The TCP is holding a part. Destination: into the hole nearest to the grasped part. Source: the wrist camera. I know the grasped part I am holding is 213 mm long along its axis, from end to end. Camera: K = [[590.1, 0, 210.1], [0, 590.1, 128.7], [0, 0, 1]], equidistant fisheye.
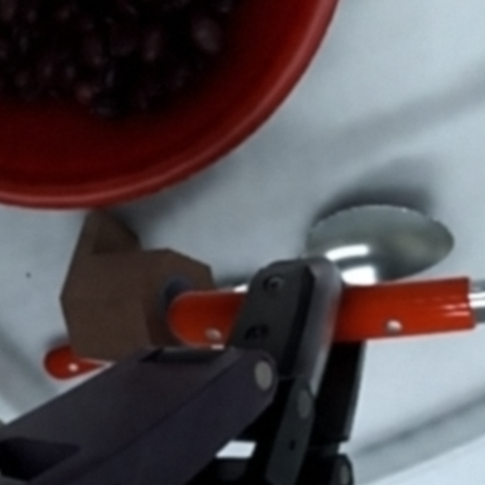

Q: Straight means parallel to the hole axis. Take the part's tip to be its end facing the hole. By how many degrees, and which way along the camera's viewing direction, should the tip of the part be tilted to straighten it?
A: 4.3° away from the camera
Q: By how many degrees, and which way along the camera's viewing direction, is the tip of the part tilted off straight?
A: 4.3° toward the camera
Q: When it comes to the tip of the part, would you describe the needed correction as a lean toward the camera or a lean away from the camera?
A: Away
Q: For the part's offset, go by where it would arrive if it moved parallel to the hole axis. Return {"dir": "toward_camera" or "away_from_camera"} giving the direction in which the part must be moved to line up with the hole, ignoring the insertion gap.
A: {"dir": "away_from_camera"}
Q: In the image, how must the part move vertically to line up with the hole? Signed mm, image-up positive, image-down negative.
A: +2.2 mm
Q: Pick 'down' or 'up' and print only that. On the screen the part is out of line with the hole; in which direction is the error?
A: down
